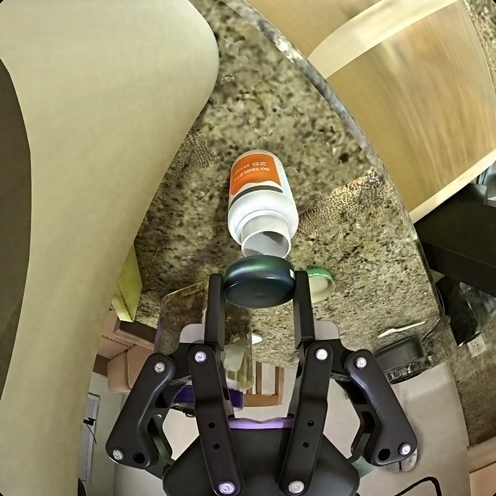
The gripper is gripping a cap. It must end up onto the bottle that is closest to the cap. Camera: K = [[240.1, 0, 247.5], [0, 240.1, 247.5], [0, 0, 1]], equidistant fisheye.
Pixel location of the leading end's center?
(259, 274)

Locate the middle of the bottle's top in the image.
(266, 248)

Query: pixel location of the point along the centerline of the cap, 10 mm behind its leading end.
(260, 290)

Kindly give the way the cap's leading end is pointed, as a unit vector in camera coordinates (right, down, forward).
[-0.02, -0.81, 0.59]

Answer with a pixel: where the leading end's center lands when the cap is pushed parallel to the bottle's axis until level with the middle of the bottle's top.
(257, 246)

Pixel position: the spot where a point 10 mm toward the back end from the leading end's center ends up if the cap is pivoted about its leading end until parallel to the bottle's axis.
(260, 288)

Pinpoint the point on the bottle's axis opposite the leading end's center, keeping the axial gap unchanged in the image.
(269, 276)

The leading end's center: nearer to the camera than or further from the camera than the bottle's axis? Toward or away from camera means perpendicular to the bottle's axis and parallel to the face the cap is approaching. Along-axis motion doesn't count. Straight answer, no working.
nearer

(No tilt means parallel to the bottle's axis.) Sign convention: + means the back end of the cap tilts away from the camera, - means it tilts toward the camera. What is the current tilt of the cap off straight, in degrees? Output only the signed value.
+9

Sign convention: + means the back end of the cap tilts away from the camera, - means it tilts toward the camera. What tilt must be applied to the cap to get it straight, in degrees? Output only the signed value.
-9

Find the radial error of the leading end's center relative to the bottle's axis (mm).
6.1
